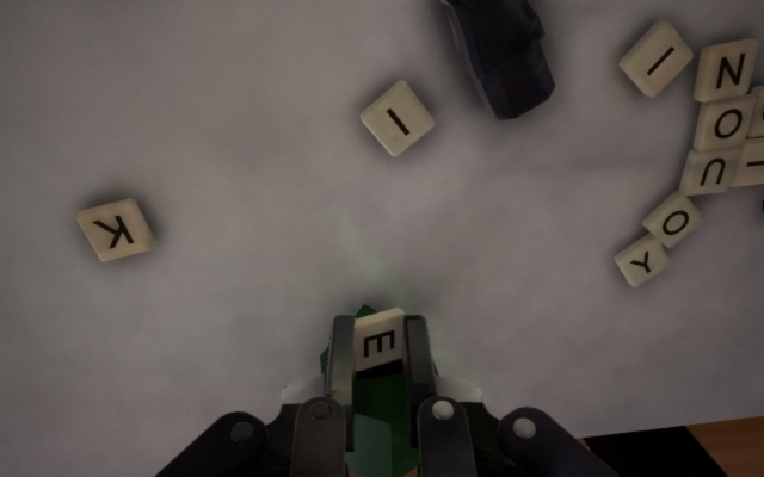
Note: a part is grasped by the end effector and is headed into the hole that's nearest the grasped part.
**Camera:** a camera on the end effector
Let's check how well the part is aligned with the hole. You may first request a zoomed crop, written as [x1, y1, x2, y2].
[330, 290, 450, 410]
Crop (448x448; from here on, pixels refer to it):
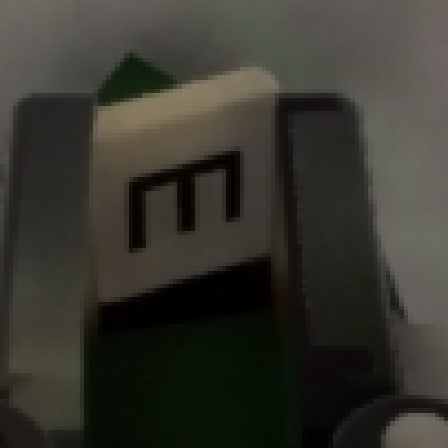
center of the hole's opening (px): (183, 296)
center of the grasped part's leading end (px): (182, 266)
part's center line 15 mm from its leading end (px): (181, 135)
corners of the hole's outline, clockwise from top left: (71, 287), (284, 258), (298, 306), (78, 336)
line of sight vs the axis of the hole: 46 degrees
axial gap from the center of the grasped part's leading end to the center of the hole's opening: 4 mm
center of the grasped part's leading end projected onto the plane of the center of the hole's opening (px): (184, 297)
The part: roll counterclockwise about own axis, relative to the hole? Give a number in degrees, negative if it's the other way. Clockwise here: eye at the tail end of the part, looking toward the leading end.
15
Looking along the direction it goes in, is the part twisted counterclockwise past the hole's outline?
Yes.
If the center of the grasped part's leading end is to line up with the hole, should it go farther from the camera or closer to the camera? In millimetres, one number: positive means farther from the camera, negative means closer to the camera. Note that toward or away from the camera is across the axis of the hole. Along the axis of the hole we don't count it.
0
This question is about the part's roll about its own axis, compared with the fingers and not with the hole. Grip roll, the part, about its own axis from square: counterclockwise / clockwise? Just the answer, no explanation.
counterclockwise
